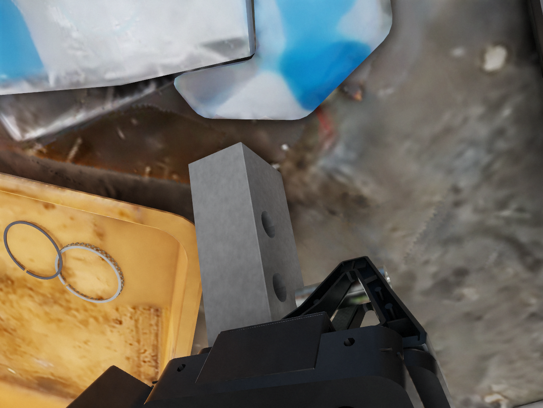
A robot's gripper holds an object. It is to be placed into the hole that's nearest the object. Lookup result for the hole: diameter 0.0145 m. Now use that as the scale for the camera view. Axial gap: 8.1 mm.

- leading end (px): (301, 302)
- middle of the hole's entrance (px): (279, 287)
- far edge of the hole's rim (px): (285, 285)
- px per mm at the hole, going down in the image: 2.1
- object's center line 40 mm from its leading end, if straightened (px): (384, 282)
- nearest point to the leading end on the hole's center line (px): (294, 283)
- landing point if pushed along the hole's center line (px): (285, 306)

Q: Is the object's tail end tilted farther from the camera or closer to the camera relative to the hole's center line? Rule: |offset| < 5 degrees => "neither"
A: neither

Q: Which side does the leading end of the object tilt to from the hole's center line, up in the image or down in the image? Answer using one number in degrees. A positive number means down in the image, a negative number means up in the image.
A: 0
